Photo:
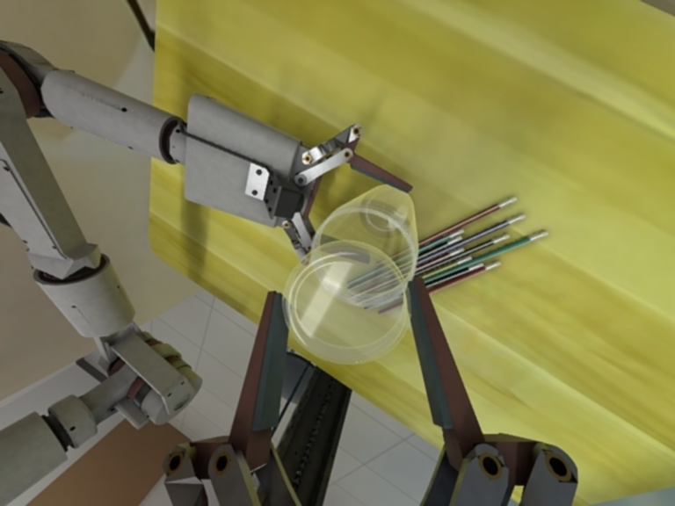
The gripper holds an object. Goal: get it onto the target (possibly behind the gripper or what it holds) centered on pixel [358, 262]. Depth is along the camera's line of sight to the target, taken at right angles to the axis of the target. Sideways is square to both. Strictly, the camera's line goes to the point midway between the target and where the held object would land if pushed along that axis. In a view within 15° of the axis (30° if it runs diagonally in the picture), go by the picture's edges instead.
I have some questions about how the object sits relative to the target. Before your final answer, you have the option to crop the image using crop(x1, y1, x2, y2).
crop(250, 150, 480, 380)
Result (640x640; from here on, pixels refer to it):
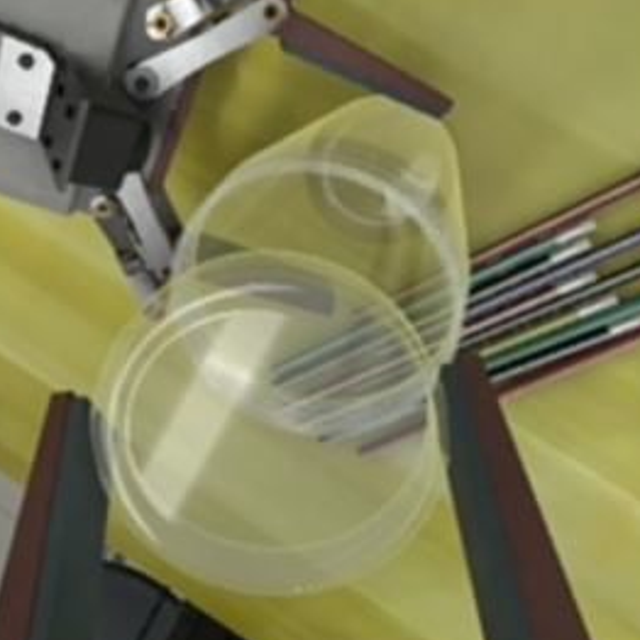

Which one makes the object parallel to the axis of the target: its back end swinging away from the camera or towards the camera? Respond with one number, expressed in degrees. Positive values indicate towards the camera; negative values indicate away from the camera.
-12

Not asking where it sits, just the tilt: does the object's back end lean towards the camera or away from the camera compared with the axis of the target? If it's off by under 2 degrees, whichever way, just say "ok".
towards

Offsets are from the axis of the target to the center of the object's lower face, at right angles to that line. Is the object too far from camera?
Yes

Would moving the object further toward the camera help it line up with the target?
Yes

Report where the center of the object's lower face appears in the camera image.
(268, 411)

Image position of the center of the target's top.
(303, 311)

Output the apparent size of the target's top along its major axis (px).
302 px

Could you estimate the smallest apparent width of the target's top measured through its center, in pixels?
269 px

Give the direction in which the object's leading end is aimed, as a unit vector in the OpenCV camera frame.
[0.10, -0.23, 0.97]

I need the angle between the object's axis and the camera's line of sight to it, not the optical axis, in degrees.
26 degrees

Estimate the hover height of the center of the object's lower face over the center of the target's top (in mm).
12 mm

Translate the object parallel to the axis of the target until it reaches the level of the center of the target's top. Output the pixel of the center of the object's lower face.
(281, 384)

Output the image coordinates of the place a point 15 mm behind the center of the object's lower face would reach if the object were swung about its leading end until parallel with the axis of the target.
(248, 453)
